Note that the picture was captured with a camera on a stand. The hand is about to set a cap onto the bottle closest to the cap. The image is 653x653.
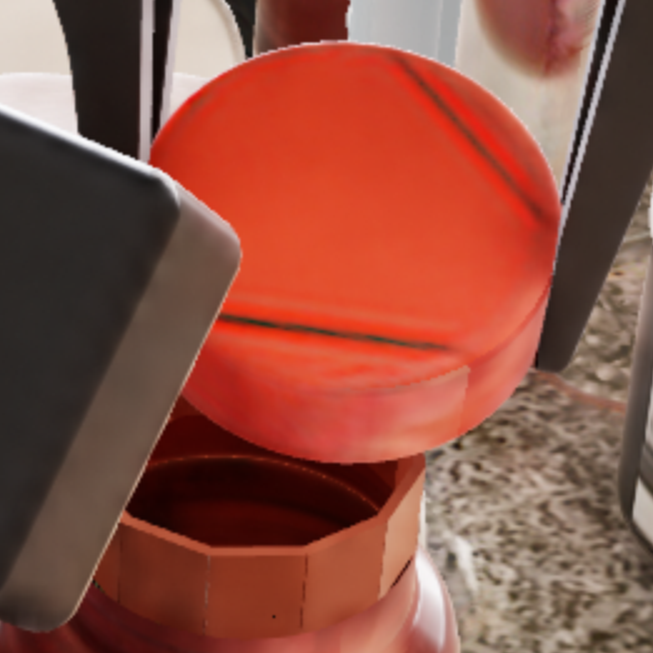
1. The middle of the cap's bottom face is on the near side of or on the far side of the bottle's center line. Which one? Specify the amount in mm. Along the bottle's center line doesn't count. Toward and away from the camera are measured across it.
Far side, 10.6 mm
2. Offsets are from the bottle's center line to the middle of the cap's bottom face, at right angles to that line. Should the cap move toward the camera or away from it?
toward
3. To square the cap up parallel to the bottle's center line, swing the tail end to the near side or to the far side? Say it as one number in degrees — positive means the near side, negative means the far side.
-18
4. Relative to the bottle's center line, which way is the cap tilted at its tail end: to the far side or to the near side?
Near side
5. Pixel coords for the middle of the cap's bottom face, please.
(340, 290)
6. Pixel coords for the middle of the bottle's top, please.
(245, 434)
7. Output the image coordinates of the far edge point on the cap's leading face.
(352, 123)
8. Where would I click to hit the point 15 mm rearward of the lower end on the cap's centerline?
(349, 213)
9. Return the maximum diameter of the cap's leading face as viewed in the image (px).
413 px
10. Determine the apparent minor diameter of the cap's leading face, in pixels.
343 px
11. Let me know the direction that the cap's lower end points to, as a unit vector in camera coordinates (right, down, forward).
[-0.02, 0.52, 0.86]
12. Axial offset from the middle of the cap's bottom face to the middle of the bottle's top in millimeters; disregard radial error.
13.4 mm
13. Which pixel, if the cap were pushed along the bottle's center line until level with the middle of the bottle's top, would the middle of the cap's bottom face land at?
(332, 381)
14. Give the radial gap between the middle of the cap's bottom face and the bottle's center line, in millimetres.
14.3 mm
